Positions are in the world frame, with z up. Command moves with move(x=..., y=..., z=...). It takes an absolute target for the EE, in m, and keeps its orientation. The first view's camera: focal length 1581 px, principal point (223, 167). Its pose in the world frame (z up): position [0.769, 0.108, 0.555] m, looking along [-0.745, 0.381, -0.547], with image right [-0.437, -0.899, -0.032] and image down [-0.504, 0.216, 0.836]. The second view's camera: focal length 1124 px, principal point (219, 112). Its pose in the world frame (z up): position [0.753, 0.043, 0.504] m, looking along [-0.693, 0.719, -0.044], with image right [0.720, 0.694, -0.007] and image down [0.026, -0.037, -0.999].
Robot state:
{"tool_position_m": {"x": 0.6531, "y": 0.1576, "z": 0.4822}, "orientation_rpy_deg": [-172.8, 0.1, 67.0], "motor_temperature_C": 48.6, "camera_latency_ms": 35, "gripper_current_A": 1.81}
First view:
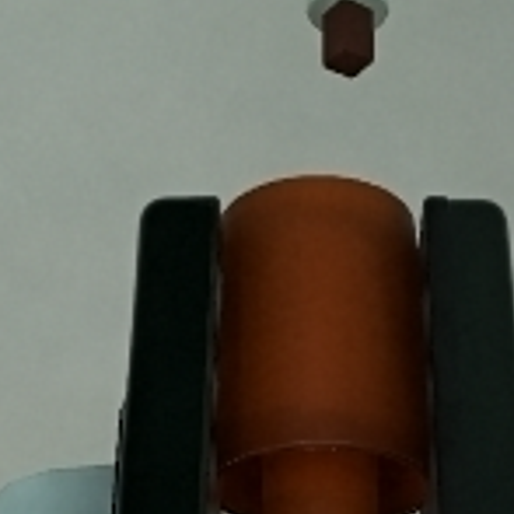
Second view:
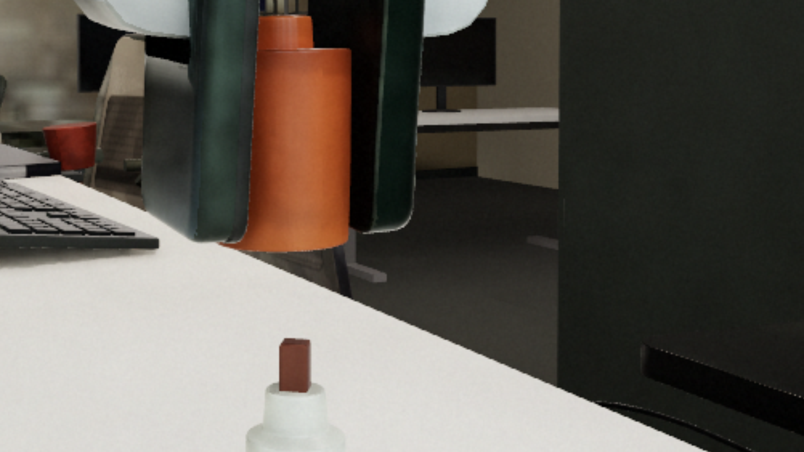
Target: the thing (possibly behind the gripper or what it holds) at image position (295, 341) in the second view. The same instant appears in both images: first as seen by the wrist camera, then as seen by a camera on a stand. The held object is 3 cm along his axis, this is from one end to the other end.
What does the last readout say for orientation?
[-172.8, 0.1, 67.0]

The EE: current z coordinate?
0.4822

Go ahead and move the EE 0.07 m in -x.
move(x=0.5831, y=0.1576, z=0.4822)

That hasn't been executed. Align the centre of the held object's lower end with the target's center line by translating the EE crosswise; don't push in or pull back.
move(x=0.6611, y=0.1510, z=0.4822)
